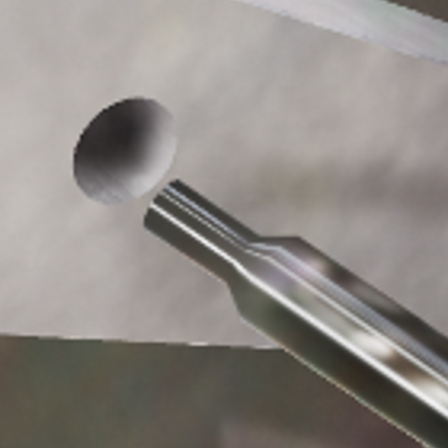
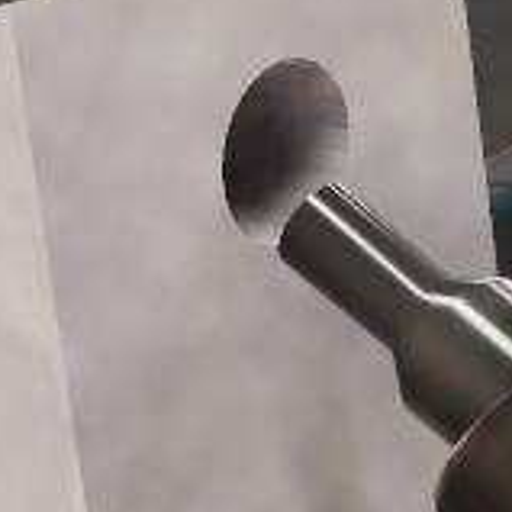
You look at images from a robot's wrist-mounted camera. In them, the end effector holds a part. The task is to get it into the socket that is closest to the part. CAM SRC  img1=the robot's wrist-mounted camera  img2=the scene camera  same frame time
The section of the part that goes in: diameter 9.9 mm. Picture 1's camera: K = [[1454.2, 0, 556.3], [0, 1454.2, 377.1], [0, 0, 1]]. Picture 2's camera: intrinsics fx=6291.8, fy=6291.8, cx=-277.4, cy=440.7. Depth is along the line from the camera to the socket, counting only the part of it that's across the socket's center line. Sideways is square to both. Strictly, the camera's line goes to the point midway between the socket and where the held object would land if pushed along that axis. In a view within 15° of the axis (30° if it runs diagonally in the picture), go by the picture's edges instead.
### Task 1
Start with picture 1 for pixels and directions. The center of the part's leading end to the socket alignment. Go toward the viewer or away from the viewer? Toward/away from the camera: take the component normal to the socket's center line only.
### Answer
Toward
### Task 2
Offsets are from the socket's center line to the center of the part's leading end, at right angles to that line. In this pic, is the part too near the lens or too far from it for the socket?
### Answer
Too far
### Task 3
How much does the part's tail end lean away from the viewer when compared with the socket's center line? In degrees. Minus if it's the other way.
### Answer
24.8
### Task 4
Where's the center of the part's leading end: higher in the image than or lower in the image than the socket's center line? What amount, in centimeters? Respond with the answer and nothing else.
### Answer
Lower, 0.17 cm
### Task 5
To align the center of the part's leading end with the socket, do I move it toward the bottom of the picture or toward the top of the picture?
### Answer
Up
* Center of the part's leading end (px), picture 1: (163, 204)
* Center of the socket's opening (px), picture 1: (126, 151)
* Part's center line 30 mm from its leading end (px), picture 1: (413, 375)
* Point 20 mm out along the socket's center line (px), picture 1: (248, 251)
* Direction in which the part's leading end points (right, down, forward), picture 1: [-0.83, -0.56, 0.06]
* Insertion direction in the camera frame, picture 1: [-0.70, -0.53, 0.48]
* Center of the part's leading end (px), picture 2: (314, 224)
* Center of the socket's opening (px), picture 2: (286, 152)
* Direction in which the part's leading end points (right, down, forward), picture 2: [-0.63, -0.58, 0.52]
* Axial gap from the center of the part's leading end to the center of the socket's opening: 0.45 cm
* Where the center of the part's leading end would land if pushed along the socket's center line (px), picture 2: (258, 212)
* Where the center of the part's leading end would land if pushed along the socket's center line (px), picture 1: (137, 183)
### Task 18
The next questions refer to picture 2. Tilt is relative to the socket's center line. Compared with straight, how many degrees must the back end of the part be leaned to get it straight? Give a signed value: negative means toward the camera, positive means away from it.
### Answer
-8.2°
